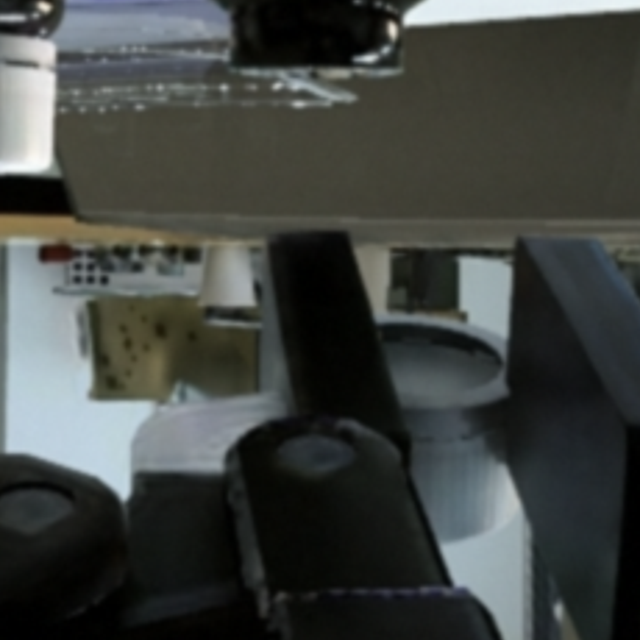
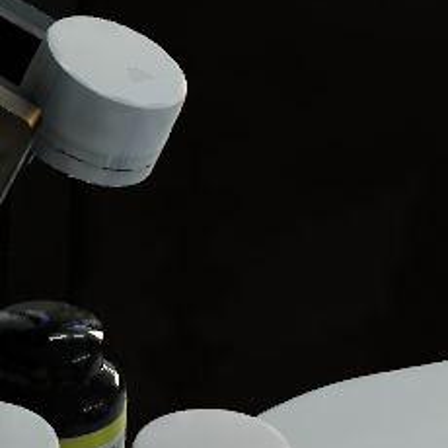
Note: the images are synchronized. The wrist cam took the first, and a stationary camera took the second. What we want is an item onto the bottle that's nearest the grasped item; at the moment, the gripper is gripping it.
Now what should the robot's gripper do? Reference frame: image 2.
Tilt the item's tail end 20° to the left and 5° further from the camera, pivoting on its leading end. Shift the item 3.9 mm to the left and 8.4 mm nearer to the camera. Then slide it straight on.
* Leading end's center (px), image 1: [412, 356]
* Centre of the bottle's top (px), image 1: [316, 70]
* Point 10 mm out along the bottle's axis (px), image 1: [315, 178]
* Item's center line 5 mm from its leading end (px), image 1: [410, 407]
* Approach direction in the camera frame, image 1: [0.01, -0.99, 0.11]
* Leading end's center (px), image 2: [80, 138]
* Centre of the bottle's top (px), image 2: [45, 328]
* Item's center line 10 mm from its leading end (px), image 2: [107, 82]
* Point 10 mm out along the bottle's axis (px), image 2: [47, 267]
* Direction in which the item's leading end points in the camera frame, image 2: [-0.44, 0.74, 0.50]
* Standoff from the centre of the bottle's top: 26.1 mm
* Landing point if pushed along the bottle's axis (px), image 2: [74, 300]
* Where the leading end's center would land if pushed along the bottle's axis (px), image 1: [412, 73]
